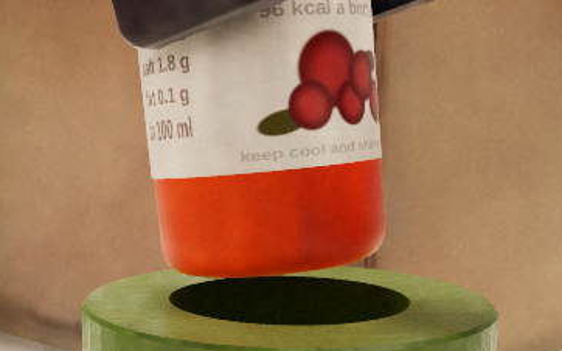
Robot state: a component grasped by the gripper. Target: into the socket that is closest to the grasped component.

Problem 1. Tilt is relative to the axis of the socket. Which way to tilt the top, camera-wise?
Toward the camera.

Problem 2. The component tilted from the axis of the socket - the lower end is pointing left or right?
Right

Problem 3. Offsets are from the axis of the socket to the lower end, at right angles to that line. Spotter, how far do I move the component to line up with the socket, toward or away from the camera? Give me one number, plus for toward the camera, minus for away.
+2.8 mm

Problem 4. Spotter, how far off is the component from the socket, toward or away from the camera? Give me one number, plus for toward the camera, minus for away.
-2.8 mm

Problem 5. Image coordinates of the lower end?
(275, 263)

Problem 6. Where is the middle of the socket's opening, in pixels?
(289, 297)

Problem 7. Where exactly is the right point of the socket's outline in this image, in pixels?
(409, 300)

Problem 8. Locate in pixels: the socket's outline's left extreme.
(169, 295)

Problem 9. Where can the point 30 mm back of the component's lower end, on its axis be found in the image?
(257, 60)

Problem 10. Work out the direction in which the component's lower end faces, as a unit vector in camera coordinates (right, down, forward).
[0.09, 0.98, 0.18]

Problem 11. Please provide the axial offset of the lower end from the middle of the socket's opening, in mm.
4.7 mm

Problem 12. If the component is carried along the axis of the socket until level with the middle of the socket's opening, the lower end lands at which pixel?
(274, 293)
